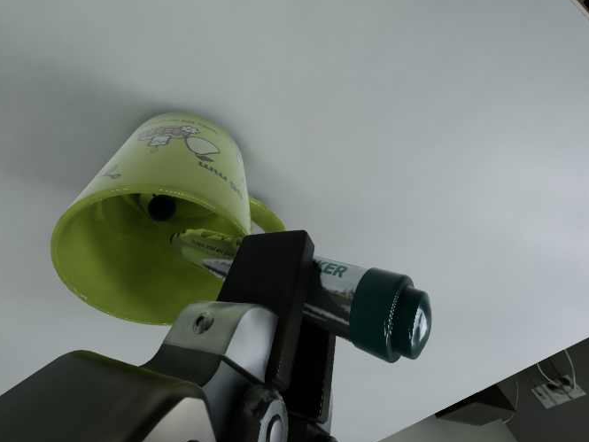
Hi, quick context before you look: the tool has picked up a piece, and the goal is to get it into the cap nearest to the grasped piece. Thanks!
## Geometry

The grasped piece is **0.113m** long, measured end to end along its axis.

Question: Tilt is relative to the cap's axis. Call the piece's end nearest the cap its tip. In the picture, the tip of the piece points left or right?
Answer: left

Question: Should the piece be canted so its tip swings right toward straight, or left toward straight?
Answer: Right

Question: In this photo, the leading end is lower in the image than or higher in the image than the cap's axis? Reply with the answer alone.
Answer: lower

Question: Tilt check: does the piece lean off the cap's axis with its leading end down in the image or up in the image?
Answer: down
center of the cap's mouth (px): (162, 208)
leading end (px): (172, 238)
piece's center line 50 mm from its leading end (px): (235, 260)
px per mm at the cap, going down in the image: 1.5
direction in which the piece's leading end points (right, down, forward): [-0.69, -0.08, 0.72]
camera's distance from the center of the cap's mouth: 17.7 cm
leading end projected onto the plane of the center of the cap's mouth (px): (154, 220)
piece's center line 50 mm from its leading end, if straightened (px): (217, 280)
